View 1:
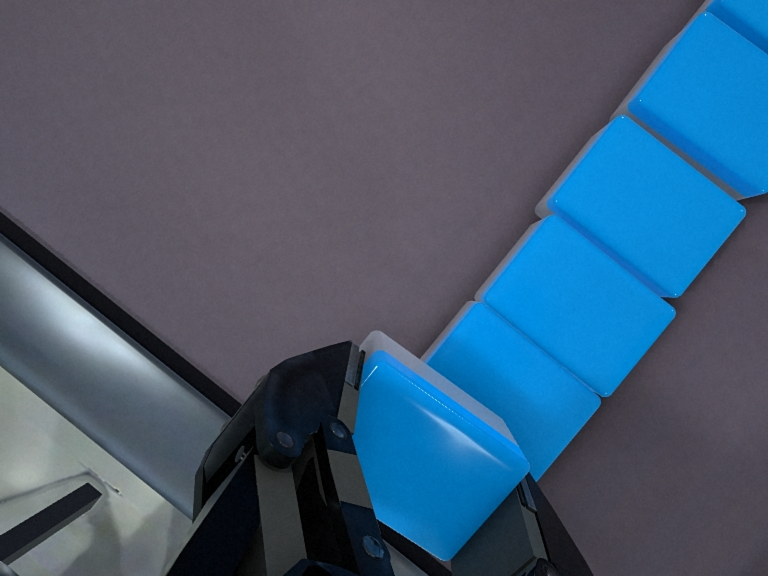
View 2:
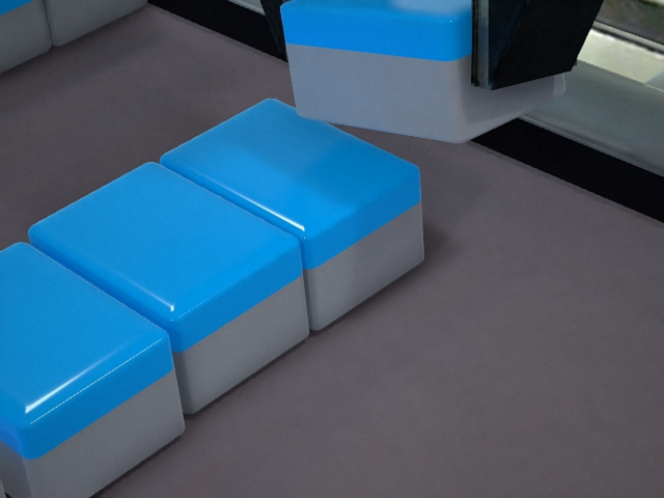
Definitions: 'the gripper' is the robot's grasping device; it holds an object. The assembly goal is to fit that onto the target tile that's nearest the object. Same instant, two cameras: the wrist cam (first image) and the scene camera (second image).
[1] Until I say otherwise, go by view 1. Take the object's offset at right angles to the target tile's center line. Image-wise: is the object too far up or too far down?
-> Too far down

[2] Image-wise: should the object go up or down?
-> Up

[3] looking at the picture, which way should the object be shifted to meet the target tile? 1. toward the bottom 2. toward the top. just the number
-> 2

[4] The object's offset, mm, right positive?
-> -32.4 mm

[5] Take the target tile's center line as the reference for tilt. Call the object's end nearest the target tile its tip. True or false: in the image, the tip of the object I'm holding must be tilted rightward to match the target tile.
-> True

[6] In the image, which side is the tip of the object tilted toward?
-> Left

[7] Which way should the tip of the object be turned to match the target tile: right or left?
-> Right

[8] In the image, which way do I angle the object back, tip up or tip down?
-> Tip down

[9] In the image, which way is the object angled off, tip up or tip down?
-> Tip up

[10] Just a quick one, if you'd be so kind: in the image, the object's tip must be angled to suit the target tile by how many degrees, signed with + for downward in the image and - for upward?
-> +13°

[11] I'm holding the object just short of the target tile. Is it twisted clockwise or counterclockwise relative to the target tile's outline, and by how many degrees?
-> Counterclockwise, 2 degrees.

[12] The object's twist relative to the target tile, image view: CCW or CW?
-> CCW
